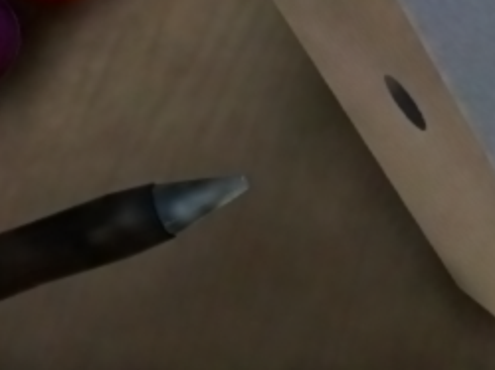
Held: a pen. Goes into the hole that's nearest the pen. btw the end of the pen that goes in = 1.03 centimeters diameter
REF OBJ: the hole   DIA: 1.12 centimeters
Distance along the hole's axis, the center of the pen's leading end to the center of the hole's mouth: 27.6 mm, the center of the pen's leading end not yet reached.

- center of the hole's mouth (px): (405, 102)
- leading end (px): (246, 181)
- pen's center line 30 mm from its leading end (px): (56, 249)
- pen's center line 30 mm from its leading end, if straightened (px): (70, 303)
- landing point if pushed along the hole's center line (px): (388, 82)
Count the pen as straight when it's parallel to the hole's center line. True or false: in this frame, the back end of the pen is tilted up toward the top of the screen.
True
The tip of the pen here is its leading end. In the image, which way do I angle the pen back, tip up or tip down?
Tip up
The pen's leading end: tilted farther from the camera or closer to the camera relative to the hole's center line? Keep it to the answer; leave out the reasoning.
closer
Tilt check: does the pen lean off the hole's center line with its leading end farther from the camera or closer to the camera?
closer
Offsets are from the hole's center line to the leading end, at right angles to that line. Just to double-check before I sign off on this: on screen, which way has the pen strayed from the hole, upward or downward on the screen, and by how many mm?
Upward, 4 mm
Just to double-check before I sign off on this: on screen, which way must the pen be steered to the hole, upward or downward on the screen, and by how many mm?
Downward, 4 mm
